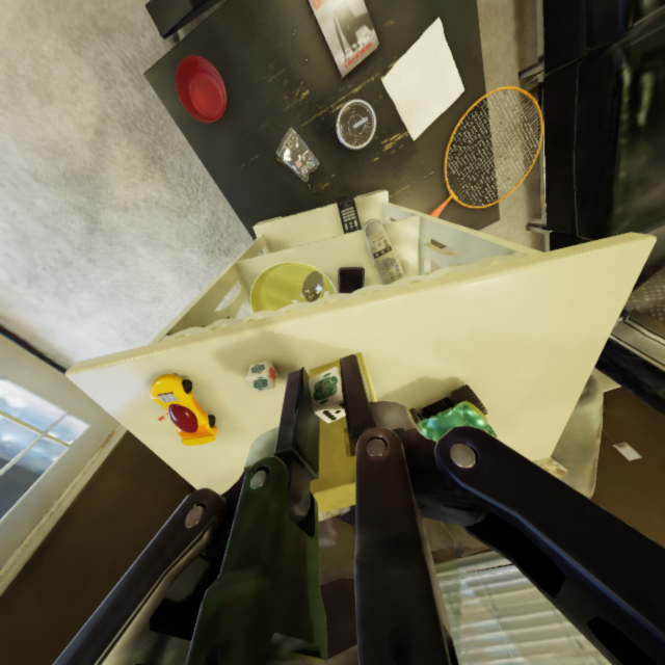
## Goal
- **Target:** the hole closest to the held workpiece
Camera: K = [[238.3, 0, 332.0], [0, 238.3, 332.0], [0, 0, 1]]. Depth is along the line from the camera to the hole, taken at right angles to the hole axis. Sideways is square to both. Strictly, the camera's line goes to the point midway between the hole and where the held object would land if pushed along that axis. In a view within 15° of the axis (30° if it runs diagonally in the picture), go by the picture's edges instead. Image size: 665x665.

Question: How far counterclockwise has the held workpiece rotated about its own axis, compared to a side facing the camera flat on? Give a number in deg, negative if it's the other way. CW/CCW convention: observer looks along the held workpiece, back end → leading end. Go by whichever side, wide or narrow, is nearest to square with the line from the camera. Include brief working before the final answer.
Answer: Across its leading end, its midline runs from (322, 408) to (353, 394)
Square to the camera, that would run from (325, 413) to (350, 389)
So it's rolled about 22° clockwise
Answer: -22
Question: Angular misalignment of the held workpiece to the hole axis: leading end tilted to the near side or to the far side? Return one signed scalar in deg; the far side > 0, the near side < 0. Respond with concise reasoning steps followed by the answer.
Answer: If it were straight, the held workpiece would be seen about 44° from end-on
It's seen about 27° from end-on
Its back end leans 44 - 27 = 17° to the near side, so its leading end points to the far side
Answer: 17
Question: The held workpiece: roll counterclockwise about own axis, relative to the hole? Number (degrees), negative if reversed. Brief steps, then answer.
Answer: Across its leading end, its midline runs from (322, 408) to (353, 394)
Matched to the hole, that would run from (322, 406) to (354, 395)
So it's rolled about 7° counterclockwise
Answer: 7
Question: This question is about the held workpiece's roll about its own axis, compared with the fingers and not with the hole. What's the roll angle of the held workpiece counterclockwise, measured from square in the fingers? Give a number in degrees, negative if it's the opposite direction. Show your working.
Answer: Across its leading end, its midline runs from (322, 408) to (353, 394)
Square in the fingers, that would run from (322, 405) to (354, 396)
So it's rolled about 9° counterclockwise
Answer: 9
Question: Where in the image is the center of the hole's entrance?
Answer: (359, 438)
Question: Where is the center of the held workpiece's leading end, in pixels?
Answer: (338, 401)
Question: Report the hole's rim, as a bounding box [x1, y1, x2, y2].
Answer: [343, 420, 378, 457]
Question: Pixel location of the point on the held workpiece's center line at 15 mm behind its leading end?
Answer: (326, 388)
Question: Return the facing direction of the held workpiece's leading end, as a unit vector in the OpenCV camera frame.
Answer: [0.33, 0.56, 0.76]
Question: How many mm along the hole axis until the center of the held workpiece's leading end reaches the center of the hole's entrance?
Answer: 31.7 mm
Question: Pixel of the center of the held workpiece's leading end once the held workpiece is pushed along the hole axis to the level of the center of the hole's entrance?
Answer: (359, 438)
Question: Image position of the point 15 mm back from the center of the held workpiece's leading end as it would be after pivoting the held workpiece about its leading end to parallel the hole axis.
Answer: (326, 379)
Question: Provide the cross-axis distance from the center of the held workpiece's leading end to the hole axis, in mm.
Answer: 0.3 mm
